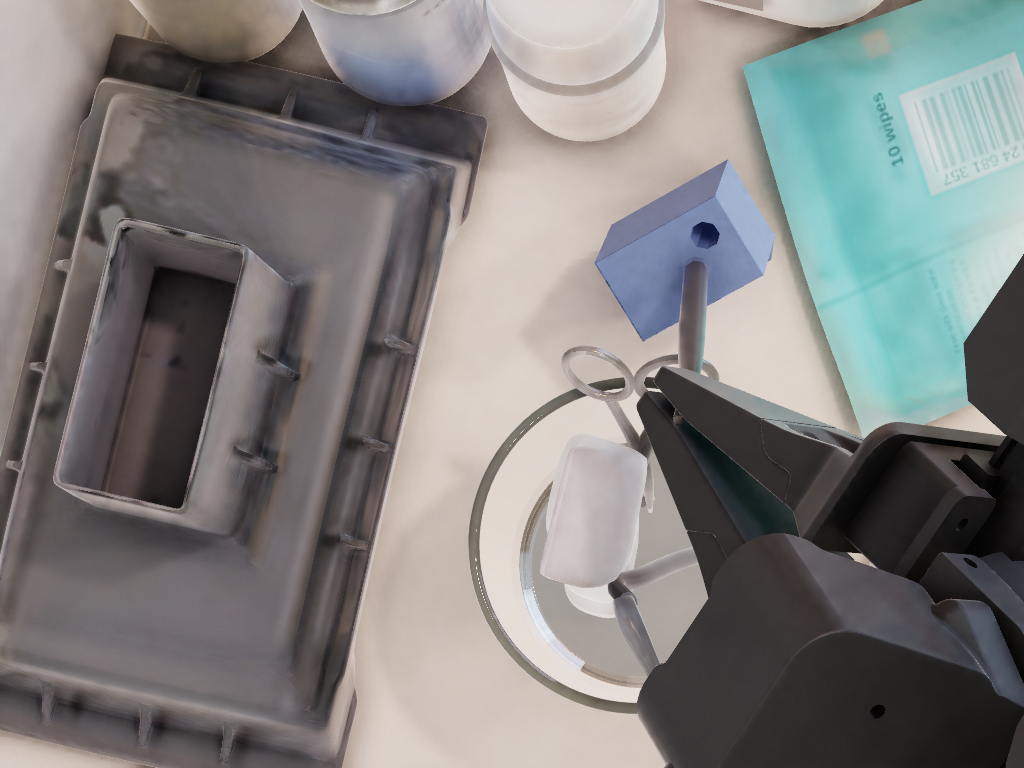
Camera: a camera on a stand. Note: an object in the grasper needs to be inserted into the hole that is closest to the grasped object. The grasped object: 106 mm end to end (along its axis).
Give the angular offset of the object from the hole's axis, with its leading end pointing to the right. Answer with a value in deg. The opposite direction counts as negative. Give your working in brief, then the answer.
Leading end at (695, 266)
50 mm back along its center line: (689, 334)
If it were straight, that would be at (674, 327)
The difference has a component of 16.2 px to the right
At about 4.46 px/mm, that's 16.2 / 4.46 = 3.6 mm
Its tail end leans asin(3.6 / 50) = 4° that way, so its leading end points to the left
=> -4
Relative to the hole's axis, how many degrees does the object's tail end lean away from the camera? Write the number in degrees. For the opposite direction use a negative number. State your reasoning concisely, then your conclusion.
If it were straight, the object would be seen about 17° from end-on
It's seen about 18° from end-on
Its tail end leans 18 - 17 = 1° further from the camera, so its leading end points nearer to the camera
=> 1
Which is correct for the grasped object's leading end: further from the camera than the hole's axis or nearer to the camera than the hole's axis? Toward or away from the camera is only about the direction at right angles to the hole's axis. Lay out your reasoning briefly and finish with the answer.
Leading end at (695, 266), hole at (705, 235)
Gap along the axis ≈ 4.2 mm
Pushed straight in, it lands at (697, 262)
Its miss has a component of 27.9 px further from the camera
Scale that way ≈ 4.03 px/mm
Offset = 27.9 / 4.03 = 6.9 mm
=> Further
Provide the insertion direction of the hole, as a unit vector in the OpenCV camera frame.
[0.14, -0.30, 0.94]
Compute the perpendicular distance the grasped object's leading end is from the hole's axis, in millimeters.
6.9 mm
